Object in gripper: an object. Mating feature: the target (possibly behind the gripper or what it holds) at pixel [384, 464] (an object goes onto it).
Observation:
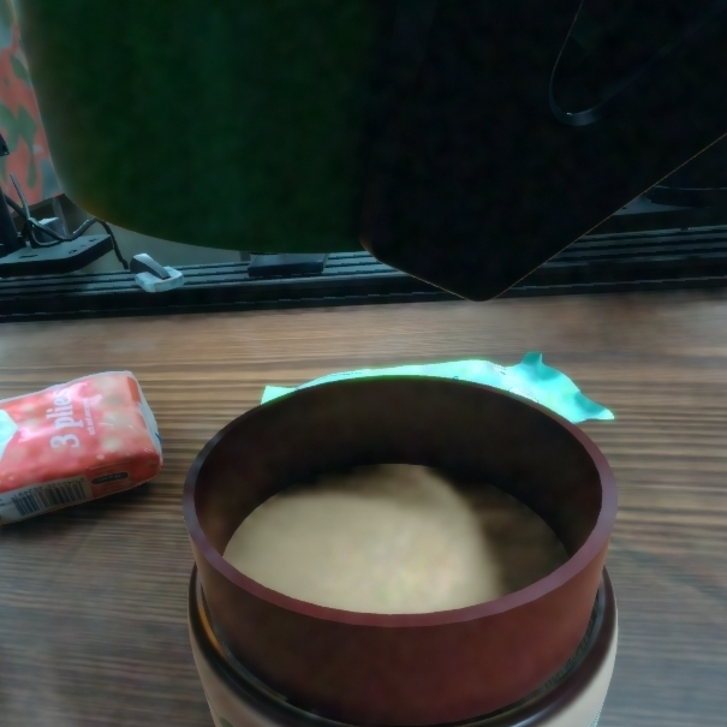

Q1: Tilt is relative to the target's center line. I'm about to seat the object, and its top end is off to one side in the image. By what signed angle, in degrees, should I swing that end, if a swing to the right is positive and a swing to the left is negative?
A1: -6°

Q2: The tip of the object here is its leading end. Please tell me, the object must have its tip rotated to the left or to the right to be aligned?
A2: To the right.

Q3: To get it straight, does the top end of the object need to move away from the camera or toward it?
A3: Away

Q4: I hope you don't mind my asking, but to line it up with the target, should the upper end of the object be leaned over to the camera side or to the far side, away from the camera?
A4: Far side

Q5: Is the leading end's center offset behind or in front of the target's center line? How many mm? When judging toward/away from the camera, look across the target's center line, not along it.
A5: Behind, 19.0 mm

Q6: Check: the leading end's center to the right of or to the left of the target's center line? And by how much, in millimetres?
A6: Left, 7.4 mm

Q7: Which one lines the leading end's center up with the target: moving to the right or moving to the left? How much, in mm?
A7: Right, 7.4 mm

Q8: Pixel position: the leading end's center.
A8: (313, 142)

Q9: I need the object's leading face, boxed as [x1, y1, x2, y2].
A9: [56, 82, 580, 254]

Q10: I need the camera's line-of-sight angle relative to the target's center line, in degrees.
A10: 56 degrees

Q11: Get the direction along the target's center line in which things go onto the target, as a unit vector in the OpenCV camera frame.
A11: [0.12, 0.83, 0.55]

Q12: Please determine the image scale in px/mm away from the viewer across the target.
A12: 3.9

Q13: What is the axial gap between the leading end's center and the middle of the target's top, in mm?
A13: 40.2 mm

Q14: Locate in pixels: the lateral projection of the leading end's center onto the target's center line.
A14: (376, 151)

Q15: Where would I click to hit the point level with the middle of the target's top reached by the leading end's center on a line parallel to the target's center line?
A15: (333, 405)

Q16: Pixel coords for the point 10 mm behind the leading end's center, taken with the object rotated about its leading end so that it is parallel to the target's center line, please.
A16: (306, 52)

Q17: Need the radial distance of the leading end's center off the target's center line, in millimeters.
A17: 20.4 mm
